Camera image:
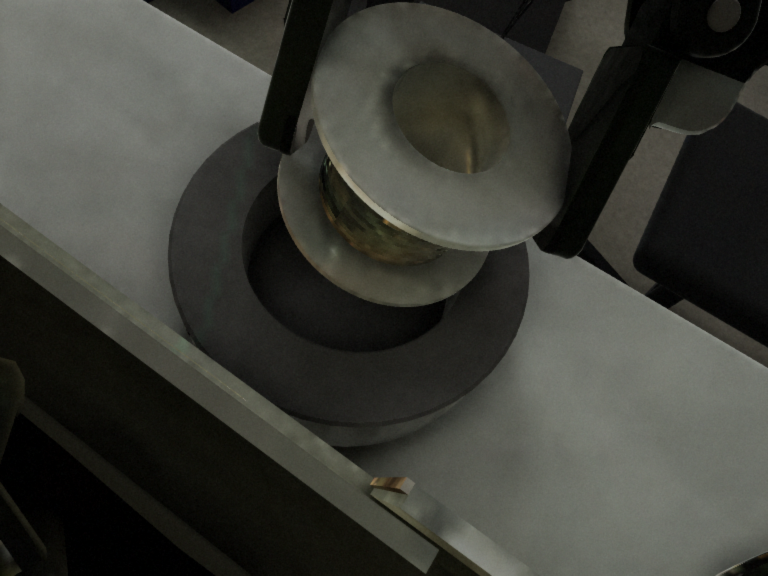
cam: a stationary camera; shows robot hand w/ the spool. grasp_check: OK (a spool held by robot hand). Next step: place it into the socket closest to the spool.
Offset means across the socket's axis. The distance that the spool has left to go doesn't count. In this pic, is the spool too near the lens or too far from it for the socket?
Too far

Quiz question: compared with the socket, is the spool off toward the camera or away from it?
Away from it

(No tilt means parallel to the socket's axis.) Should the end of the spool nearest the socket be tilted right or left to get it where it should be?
right

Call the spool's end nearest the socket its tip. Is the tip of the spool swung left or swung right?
It's swung left.

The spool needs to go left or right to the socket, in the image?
Left
